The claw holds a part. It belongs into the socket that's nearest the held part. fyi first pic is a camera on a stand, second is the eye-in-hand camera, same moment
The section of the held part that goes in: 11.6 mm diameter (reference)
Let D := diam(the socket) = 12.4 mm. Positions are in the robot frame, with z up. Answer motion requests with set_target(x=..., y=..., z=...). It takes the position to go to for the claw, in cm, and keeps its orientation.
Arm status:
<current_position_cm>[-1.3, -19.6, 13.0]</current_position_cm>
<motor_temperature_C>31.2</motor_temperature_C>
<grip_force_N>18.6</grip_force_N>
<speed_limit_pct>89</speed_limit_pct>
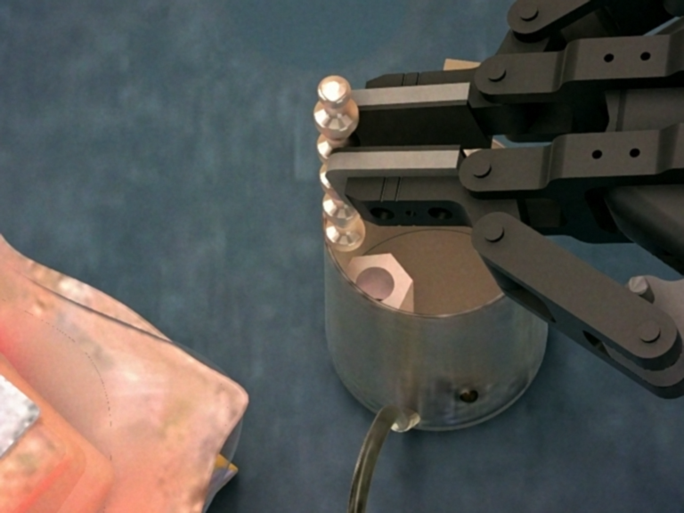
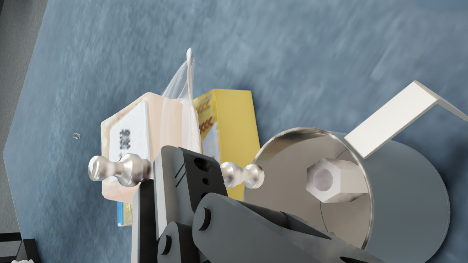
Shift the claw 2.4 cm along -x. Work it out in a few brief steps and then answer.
Now at [-1.3, -19.6, 13.0]
Move by [-2.4, 0.0, 0.0]
x: -1.3 - 2.4 = -3.7
y: -19.6 + 0.0 = -19.6
z: 13.0 + 0.0 = 13.0
Answer: set_target(x=-3.7, y=-19.6, z=13.0)

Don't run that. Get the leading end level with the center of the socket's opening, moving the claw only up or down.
set_target(x=-1.3, y=-19.6, z=8.6)

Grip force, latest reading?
18.6 N
